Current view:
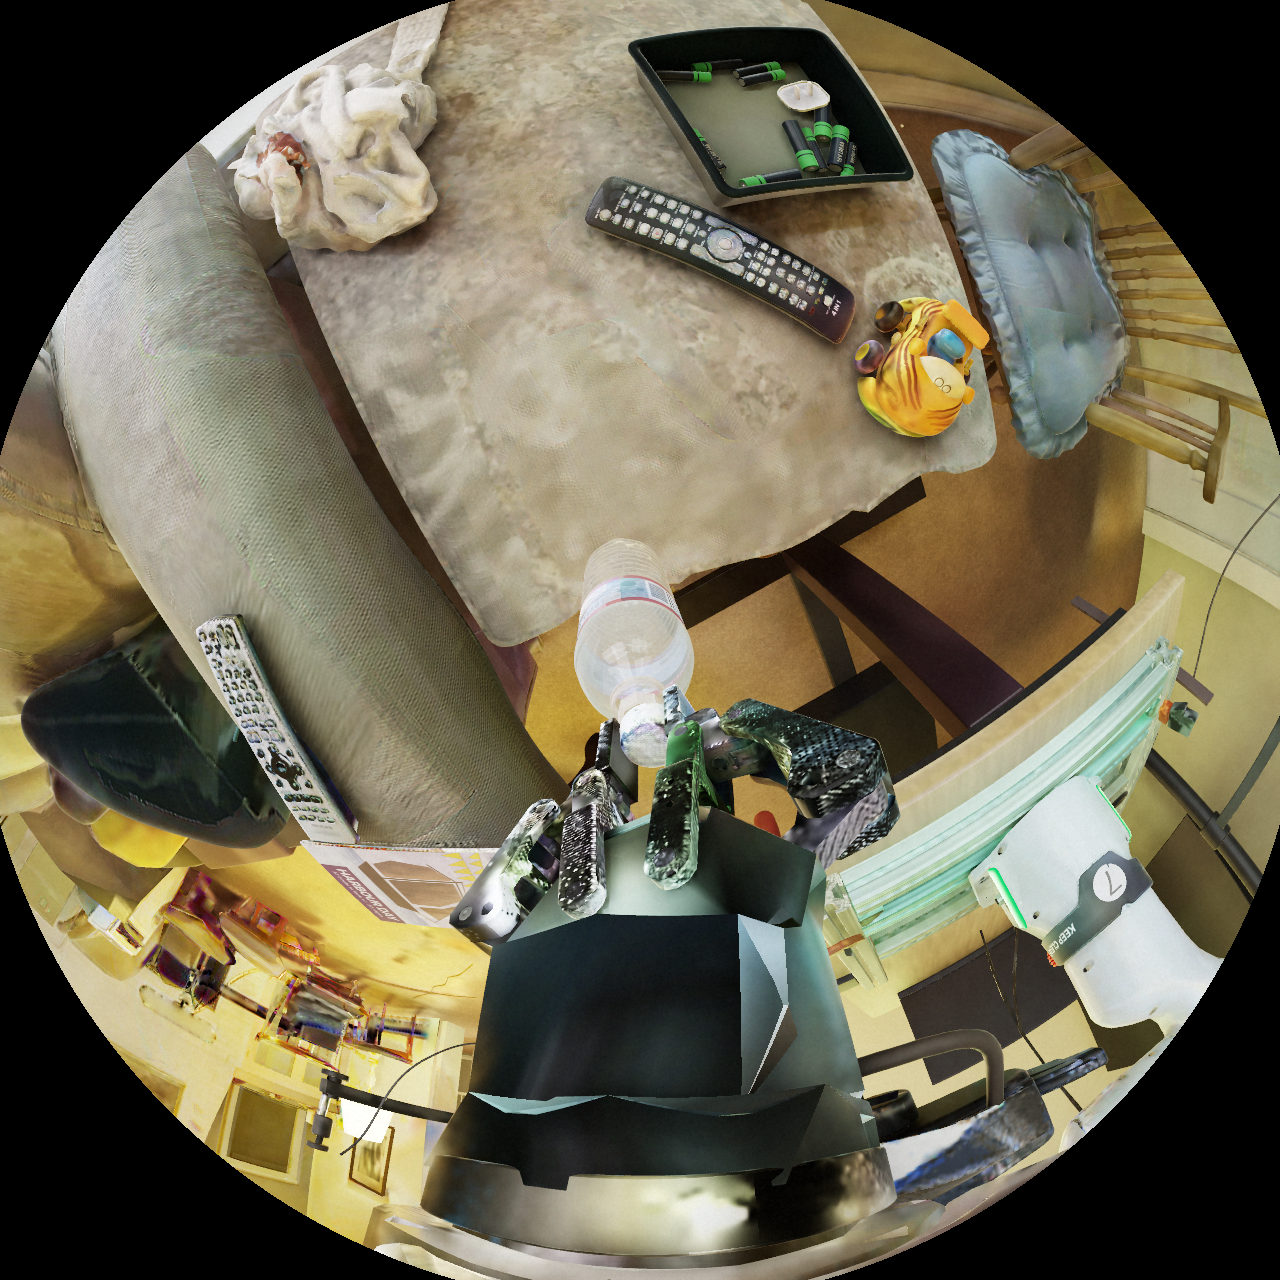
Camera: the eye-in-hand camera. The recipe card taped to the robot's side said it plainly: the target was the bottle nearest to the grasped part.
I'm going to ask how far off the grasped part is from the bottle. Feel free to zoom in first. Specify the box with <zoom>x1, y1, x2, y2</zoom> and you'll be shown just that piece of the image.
<zoom>610, 660, 730, 780</zoom>
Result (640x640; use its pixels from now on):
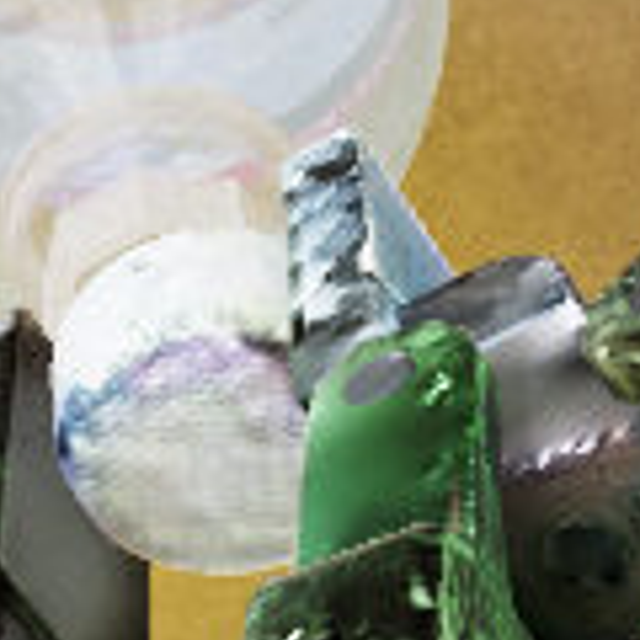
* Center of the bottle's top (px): (170,320)
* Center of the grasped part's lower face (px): (222,369)
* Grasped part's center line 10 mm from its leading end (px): (228,443)
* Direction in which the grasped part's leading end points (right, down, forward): [-0.02, -0.39, 0.92]
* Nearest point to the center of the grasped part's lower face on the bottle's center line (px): (182,411)
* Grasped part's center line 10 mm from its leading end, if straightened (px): (234,453)
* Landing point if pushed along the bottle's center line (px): (208,279)
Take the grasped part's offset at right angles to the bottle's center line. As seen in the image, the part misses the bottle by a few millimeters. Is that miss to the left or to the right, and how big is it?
To the right, 3.6 mm
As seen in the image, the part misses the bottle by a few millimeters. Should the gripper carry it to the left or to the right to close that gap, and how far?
To the left, 3.6 mm
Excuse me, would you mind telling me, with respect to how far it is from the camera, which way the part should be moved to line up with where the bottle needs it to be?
Farther from the camera
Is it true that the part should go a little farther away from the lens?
Yes
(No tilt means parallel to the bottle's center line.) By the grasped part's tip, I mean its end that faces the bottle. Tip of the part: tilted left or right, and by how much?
Right by 2°
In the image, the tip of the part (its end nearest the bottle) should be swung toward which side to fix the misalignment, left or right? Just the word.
left
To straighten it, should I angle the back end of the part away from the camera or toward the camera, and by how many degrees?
Away from the camera, 6 degrees
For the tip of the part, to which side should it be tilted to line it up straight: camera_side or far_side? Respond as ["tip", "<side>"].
["tip", "camera_side"]
